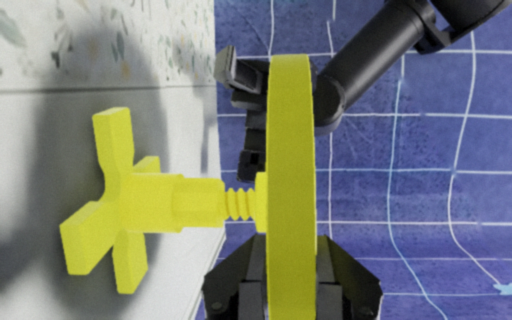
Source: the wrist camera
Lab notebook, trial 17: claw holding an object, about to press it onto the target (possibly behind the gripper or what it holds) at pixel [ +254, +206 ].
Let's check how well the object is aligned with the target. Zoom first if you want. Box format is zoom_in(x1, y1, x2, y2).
zoom_in(220, 140, 320, 240)
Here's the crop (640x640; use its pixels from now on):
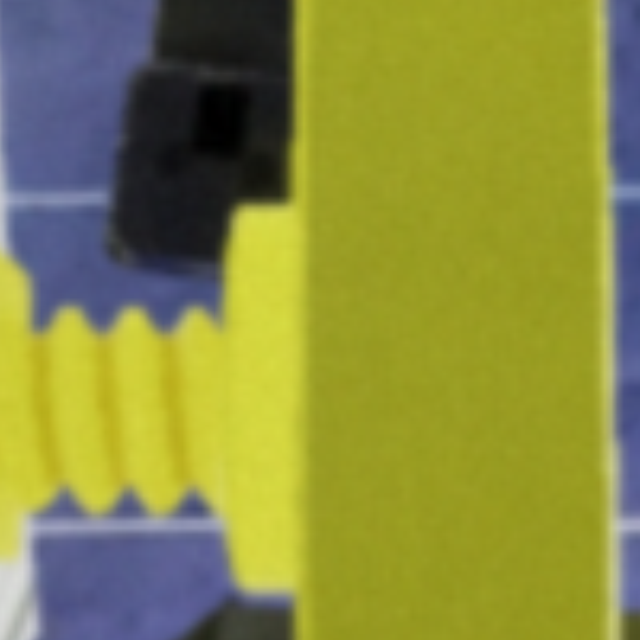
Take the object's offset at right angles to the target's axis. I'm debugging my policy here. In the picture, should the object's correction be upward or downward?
Downward
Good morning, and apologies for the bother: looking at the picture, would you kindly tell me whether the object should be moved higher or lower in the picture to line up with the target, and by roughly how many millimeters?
Lower, by 2.8 mm
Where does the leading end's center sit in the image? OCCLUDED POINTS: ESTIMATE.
(240, 396)
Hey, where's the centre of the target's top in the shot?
(222, 422)
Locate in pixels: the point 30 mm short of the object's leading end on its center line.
(521, 395)
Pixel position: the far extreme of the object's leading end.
(257, 397)
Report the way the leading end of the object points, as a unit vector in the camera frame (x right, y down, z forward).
[-1.00, 0.01, 0.10]
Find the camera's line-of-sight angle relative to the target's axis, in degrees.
86 degrees
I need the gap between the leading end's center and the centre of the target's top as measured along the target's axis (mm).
1.7 mm
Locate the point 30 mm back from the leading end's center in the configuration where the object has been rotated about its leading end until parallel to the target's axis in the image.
(520, 400)
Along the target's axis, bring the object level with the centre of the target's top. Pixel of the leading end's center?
(224, 395)
